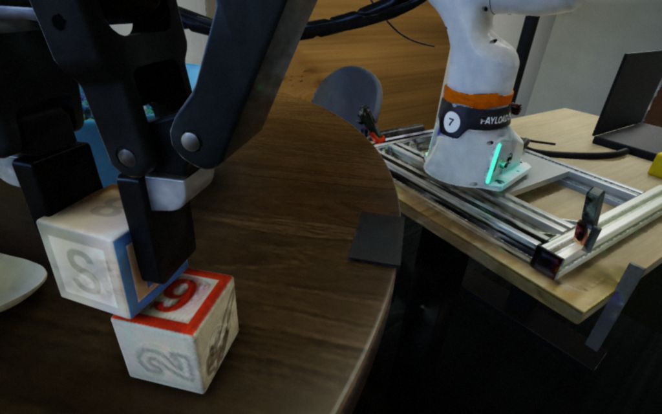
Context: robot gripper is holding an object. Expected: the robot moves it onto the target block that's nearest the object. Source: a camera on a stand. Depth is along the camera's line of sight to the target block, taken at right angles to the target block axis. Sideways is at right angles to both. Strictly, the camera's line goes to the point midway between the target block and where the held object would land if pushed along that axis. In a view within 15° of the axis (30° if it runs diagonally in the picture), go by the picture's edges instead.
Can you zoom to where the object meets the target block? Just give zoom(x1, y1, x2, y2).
zoom(0, 64, 350, 414)
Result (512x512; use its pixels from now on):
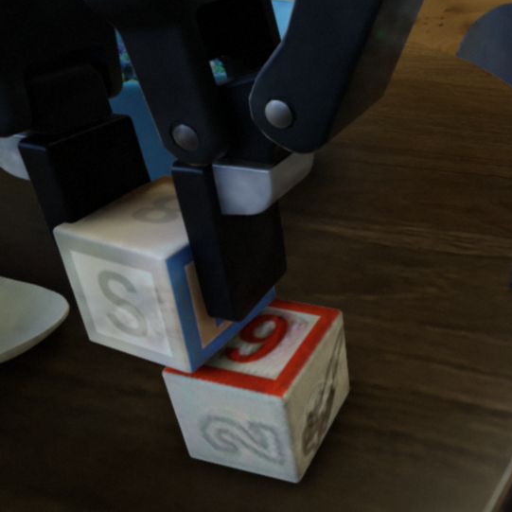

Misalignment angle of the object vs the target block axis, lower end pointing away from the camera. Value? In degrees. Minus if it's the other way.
-1

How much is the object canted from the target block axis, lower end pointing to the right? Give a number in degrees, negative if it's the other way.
-1

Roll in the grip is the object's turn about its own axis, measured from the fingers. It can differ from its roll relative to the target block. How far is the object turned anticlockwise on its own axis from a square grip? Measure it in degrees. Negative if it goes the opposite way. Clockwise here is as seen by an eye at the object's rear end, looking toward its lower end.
-6

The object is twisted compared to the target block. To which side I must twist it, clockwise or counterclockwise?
Counterclockwise

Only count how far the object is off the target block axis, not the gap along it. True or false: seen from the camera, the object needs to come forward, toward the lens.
True

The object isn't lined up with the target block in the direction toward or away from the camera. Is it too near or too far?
Too far

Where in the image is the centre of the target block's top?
[258, 337]

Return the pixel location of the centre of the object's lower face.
[189, 318]

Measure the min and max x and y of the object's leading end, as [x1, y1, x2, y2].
[88, 273, 277, 377]

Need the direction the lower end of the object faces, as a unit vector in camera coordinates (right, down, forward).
[-0.06, 0.88, 0.48]

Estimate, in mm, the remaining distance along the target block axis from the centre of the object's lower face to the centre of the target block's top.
1.5 mm

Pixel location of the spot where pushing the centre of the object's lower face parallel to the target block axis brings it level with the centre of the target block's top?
[190, 323]
